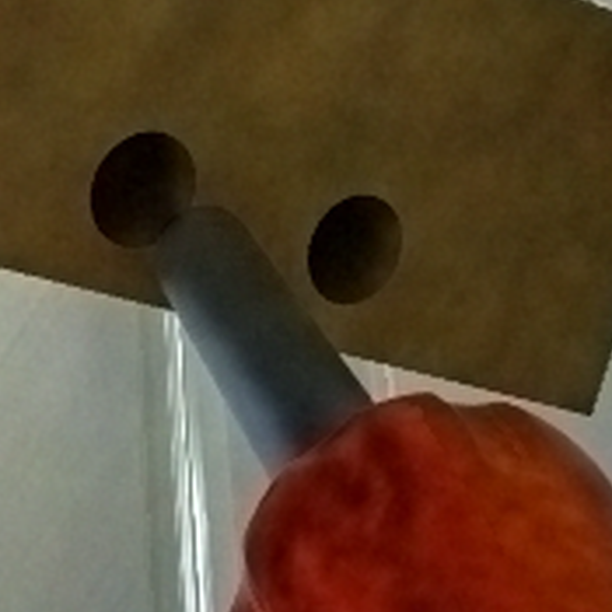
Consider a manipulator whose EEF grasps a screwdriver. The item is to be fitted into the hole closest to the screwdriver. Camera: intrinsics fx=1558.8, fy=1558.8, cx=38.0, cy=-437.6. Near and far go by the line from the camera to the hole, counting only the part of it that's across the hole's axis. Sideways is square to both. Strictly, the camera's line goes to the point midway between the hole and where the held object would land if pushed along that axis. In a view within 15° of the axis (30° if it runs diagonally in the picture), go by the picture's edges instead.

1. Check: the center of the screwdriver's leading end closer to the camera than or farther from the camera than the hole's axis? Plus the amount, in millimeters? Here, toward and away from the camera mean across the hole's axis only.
farther, 1.7 mm

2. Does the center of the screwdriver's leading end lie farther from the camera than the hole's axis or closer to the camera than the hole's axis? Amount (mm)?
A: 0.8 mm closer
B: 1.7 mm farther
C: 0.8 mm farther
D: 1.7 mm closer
B

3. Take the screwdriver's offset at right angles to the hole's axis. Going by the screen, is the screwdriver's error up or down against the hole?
The error is down on the screen.

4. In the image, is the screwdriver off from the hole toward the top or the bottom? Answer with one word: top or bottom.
bottom

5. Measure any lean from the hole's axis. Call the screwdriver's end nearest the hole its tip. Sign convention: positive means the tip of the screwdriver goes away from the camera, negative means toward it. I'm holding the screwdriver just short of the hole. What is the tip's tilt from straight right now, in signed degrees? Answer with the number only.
9

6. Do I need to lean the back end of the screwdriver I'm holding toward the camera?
No.
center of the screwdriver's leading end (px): [201, 253]
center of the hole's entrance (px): [143, 189]
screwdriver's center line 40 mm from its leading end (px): [352, 488]
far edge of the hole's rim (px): [180, 224]
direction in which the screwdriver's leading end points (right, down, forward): [-0.18, -0.01, 0.98]
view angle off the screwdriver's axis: 29°
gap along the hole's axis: 11.7 mm
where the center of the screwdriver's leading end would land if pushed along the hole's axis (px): [149, 203]
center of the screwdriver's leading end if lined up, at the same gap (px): [194, 238]
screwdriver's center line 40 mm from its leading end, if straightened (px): [445, 488]
